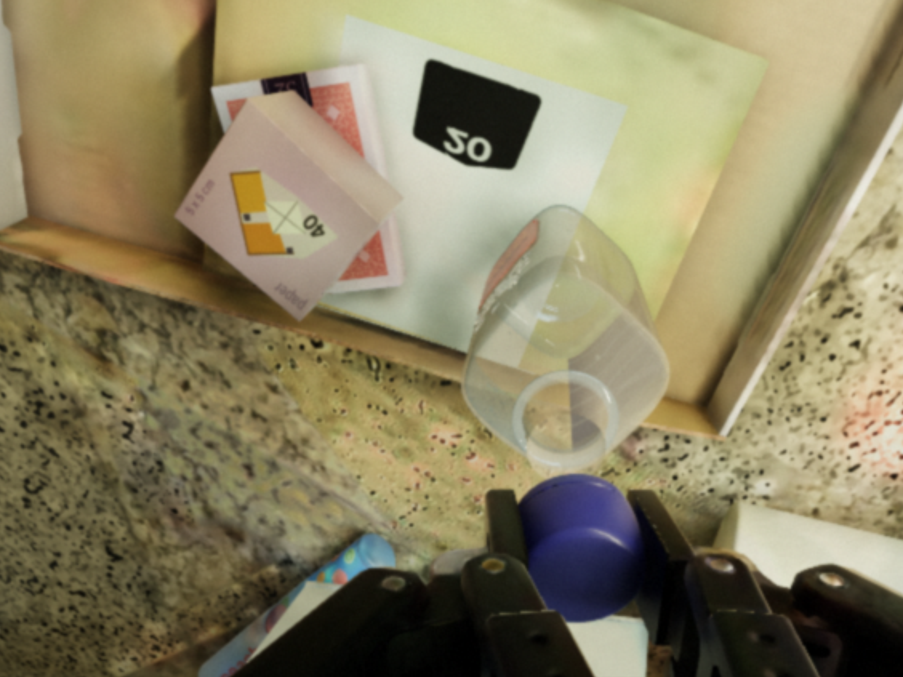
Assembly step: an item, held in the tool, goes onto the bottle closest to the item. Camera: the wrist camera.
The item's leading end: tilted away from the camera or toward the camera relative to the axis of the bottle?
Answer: Toward
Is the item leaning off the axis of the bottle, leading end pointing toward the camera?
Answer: Yes
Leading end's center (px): [570, 520]
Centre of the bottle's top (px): [566, 449]
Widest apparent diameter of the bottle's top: 81 px
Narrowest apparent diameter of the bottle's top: 69 px
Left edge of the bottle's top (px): [526, 451]
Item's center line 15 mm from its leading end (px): [578, 561]
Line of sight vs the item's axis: 39°
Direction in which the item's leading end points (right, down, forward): [-0.02, -0.60, 0.80]
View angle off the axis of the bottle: 29°
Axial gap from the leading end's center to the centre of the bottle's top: 36.3 mm
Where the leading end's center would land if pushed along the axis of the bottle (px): [567, 448]
